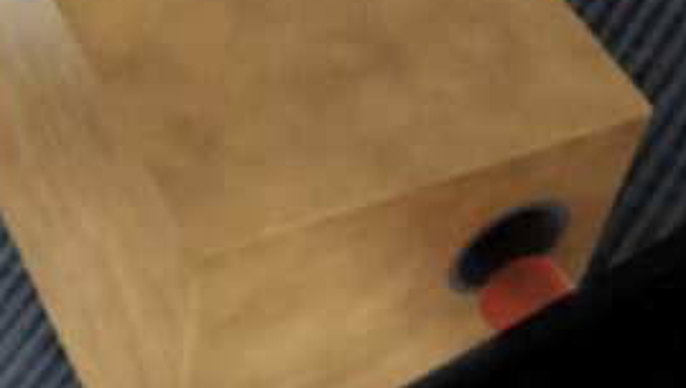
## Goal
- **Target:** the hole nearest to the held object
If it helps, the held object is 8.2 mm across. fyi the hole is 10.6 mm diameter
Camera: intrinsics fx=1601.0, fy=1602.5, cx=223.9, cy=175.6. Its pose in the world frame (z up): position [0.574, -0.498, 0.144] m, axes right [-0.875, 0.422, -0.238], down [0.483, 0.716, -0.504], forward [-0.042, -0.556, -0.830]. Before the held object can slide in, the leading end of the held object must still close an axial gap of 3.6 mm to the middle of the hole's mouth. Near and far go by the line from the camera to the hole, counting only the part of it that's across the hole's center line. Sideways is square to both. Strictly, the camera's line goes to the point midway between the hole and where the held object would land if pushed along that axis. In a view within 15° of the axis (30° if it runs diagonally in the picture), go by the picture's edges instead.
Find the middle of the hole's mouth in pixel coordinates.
(508, 248)

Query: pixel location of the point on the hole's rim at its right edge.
(558, 215)

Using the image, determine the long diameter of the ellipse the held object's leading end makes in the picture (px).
93

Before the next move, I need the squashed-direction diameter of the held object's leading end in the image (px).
50

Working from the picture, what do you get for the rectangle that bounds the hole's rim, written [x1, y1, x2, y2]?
[457, 208, 559, 287]

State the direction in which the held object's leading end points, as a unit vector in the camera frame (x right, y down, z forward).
[-0.38, -0.65, 0.66]

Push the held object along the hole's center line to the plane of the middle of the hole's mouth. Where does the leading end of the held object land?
(494, 257)

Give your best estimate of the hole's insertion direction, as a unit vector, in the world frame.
[0.00, -1.00, 0.00]

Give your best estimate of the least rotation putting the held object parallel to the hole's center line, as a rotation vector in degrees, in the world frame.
[-8, 0, 0]

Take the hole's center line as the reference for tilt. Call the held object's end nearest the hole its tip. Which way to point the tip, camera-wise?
Toward the camera.

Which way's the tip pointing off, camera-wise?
Away from the camera.

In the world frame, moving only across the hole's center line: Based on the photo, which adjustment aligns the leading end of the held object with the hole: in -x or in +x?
-x

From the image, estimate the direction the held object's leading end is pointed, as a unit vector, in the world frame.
[0.00, -0.99, -0.13]
